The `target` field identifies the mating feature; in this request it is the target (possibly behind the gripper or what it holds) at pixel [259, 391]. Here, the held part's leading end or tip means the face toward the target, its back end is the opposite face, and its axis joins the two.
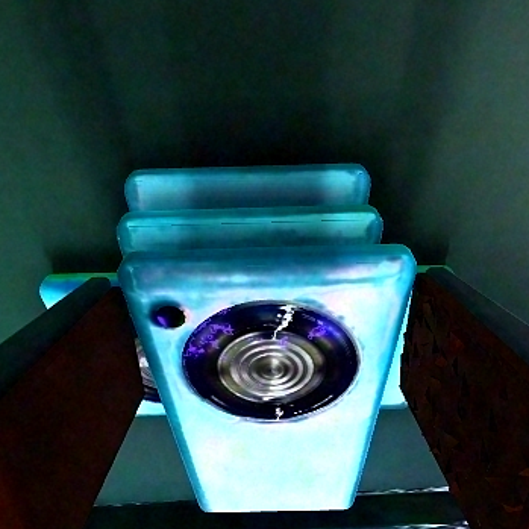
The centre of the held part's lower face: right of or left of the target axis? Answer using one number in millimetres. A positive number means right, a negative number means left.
+4

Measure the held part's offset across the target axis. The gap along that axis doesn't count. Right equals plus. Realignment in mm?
-4 mm

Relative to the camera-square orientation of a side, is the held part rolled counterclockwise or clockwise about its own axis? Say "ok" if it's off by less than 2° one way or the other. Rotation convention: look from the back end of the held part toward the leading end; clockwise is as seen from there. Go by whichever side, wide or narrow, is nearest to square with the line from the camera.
ok

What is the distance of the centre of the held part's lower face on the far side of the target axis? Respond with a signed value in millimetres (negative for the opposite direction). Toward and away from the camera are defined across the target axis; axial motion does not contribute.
0

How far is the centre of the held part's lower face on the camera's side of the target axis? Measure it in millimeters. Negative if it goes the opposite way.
0

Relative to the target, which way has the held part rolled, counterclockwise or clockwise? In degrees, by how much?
0°

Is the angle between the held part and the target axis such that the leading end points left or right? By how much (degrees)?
right, 1°
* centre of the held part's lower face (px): (272, 411)
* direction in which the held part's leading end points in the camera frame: [-0.01, -0.75, 0.66]
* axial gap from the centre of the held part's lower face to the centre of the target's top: 7 mm
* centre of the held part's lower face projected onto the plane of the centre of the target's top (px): (272, 391)
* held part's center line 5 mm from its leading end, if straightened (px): (273, 426)
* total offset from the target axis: 4 mm
